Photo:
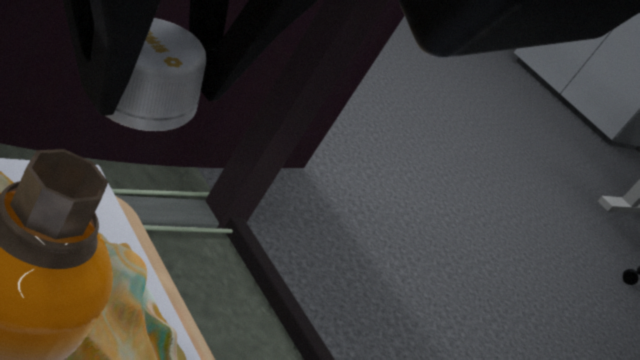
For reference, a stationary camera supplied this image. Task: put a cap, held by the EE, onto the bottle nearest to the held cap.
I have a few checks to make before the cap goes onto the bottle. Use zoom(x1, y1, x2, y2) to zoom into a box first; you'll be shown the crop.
zoom(0, 0, 330, 330)
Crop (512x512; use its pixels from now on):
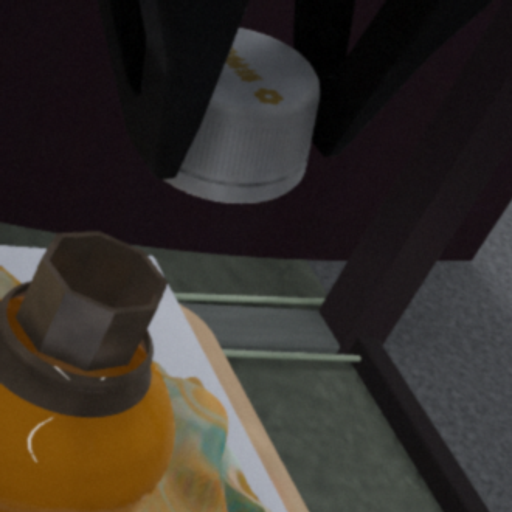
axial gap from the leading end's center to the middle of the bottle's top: 37 mm
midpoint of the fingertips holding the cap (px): (236, 148)
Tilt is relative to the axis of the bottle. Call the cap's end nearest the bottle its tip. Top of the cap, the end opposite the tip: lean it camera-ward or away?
Away
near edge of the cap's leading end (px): (205, 199)
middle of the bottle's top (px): (107, 271)
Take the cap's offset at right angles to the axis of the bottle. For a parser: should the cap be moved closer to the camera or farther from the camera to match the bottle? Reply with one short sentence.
It should be moved farther from the camera.
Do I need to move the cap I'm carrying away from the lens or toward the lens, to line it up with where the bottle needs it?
I need to move it away from the lens.
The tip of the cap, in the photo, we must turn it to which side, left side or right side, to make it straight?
left
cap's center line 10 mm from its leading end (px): (231, 109)
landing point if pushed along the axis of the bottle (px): (152, 294)
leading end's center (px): (223, 152)
